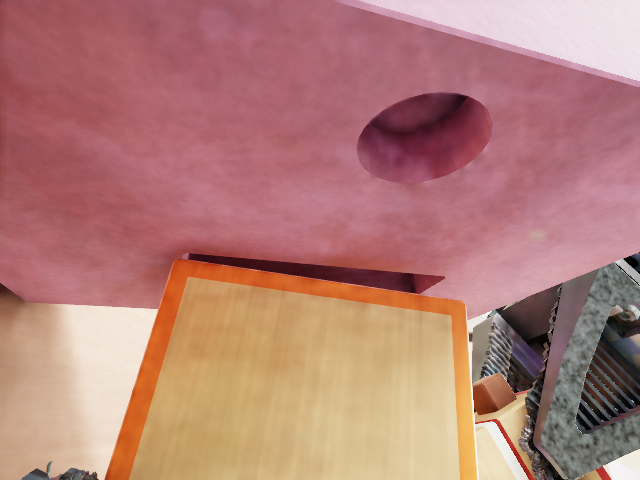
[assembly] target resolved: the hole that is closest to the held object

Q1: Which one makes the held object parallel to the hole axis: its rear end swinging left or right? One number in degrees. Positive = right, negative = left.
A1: 7.5
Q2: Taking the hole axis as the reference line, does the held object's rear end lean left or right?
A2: Left
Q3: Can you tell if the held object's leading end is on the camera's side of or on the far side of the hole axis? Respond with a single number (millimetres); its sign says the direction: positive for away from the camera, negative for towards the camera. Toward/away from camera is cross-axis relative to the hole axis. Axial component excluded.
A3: -8.2
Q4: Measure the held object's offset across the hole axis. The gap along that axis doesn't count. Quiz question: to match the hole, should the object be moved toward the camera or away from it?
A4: Away from it
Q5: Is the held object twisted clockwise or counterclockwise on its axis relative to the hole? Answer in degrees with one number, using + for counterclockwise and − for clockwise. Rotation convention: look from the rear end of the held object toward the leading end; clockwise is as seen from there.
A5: 8.6
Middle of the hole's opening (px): [317, 278]
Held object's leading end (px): [319, 290]
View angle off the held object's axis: 70.7 deg
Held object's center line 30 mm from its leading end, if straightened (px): [323, 436]
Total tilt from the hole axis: 7.5 deg
